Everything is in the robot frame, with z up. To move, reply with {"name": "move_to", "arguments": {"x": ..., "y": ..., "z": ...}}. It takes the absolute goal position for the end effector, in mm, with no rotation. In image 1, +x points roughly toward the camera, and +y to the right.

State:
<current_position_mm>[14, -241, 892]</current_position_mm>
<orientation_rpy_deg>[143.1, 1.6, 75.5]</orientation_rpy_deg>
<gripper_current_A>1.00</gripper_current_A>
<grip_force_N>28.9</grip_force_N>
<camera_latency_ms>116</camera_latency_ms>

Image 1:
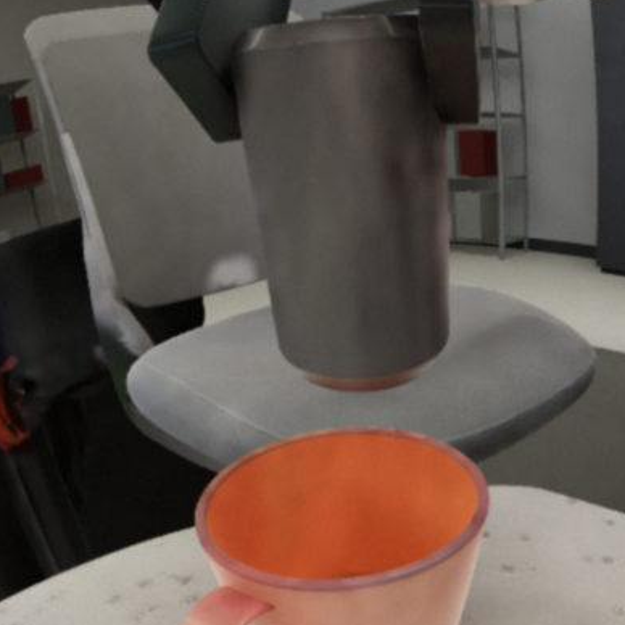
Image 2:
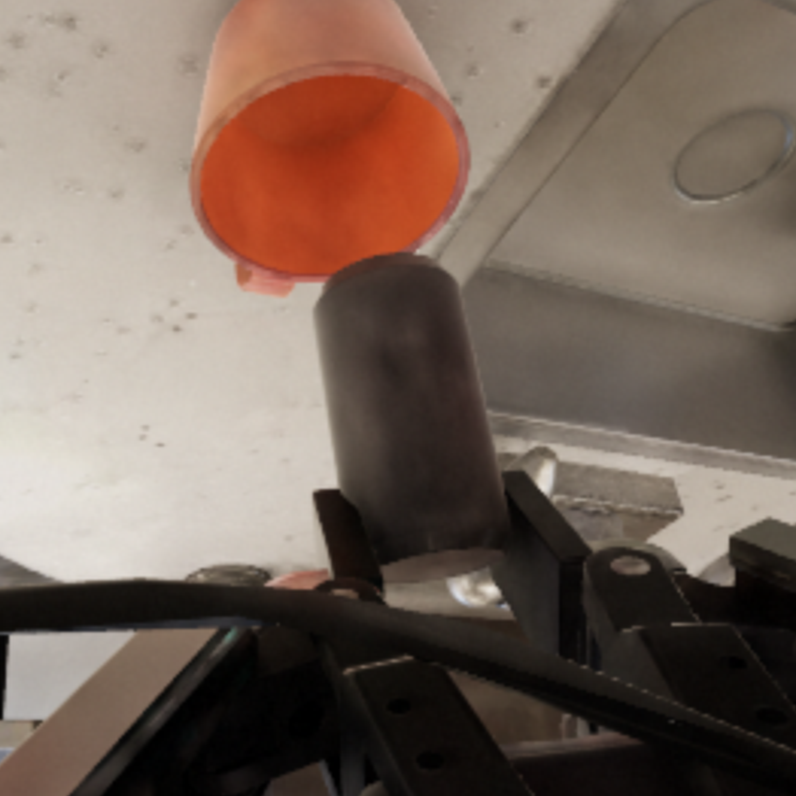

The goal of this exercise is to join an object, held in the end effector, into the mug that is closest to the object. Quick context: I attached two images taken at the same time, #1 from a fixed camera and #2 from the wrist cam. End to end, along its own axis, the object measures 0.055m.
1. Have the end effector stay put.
{"name": "move_to", "arguments": {"x": 14, "y": -241, "z": 892}}
